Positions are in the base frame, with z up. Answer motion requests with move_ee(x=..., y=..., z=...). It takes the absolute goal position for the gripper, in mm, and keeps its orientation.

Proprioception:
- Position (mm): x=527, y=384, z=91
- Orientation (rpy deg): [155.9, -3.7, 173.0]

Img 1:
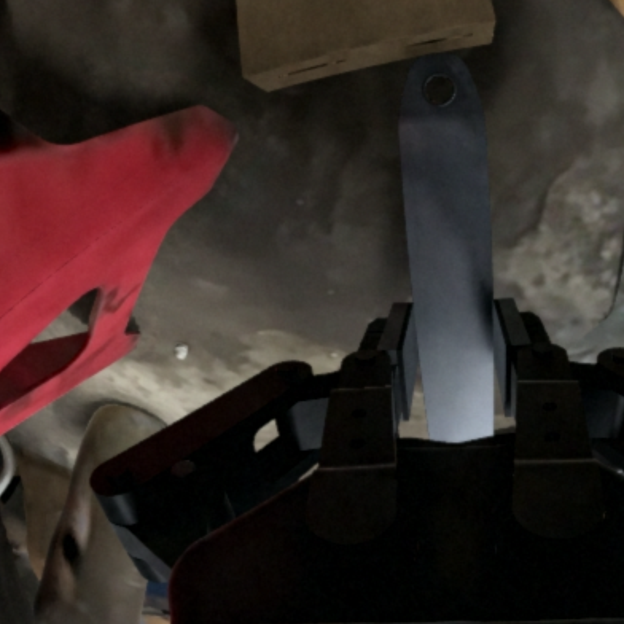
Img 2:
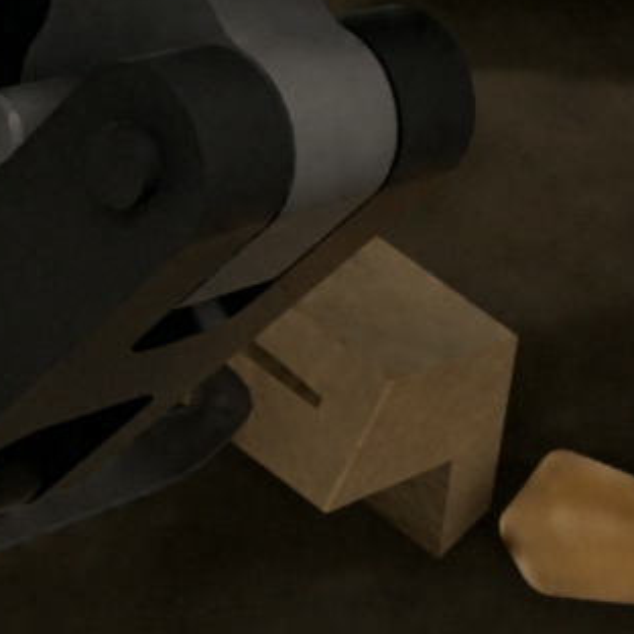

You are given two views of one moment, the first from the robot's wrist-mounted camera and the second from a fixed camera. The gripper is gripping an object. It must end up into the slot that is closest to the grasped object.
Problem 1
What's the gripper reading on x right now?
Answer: 527 mm
